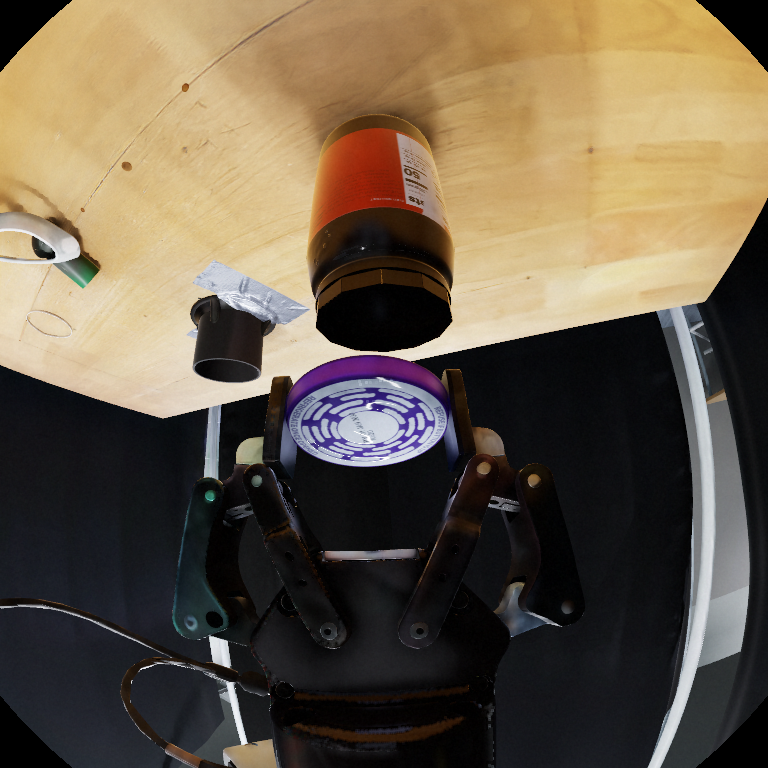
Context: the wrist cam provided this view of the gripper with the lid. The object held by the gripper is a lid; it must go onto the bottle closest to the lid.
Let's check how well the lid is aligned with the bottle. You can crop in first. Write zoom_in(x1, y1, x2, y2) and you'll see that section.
zoom_in(210, 150, 500, 440)
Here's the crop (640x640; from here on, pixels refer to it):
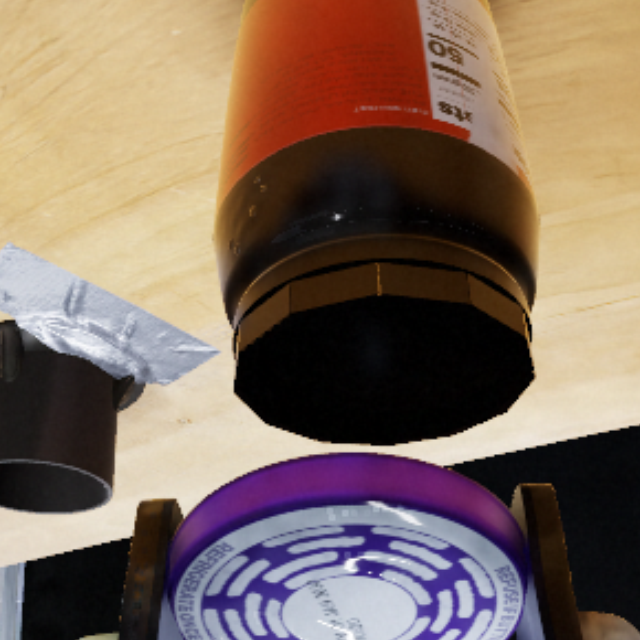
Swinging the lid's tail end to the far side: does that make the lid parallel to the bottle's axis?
Yes
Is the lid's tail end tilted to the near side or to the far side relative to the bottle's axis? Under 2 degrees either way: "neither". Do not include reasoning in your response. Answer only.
Near side
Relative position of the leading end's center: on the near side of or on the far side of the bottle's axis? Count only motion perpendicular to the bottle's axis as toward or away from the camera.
Far side
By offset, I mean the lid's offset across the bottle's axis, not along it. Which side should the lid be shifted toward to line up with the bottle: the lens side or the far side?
the lens side
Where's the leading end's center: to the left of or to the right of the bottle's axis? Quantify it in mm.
8.7 mm left
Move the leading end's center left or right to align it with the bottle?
Right
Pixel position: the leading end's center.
x=347, y=578
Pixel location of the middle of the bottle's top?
x=385, y=384
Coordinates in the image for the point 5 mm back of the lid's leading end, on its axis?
x=348, y=600
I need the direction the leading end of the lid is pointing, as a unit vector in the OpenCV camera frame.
[-0.06, -0.76, 0.65]
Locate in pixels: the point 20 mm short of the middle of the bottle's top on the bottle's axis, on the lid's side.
x=390, y=479
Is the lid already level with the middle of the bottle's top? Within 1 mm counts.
No
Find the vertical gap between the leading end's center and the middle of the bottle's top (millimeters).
36.9
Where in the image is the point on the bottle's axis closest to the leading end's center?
x=395, y=567
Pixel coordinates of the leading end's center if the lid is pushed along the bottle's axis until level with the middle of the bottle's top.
x=342, y=401
